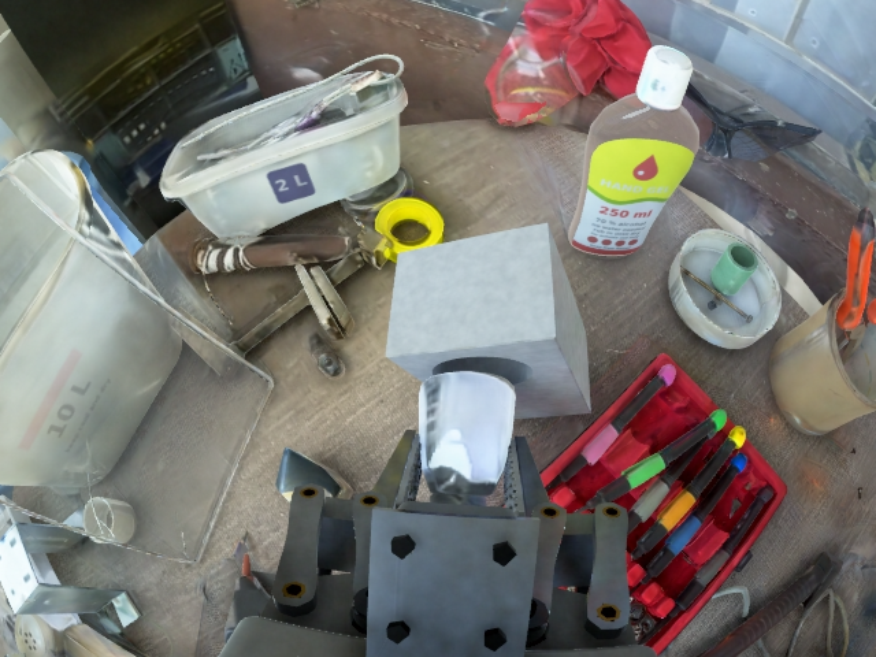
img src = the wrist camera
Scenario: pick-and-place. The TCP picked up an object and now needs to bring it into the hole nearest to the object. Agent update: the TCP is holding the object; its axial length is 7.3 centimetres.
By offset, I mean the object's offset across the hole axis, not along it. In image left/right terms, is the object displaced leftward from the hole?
Yes
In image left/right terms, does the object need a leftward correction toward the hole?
No
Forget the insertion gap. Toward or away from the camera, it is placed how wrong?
Too far away from the camera
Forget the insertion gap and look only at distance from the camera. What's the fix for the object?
Move it toward the camera.
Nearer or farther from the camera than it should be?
farther
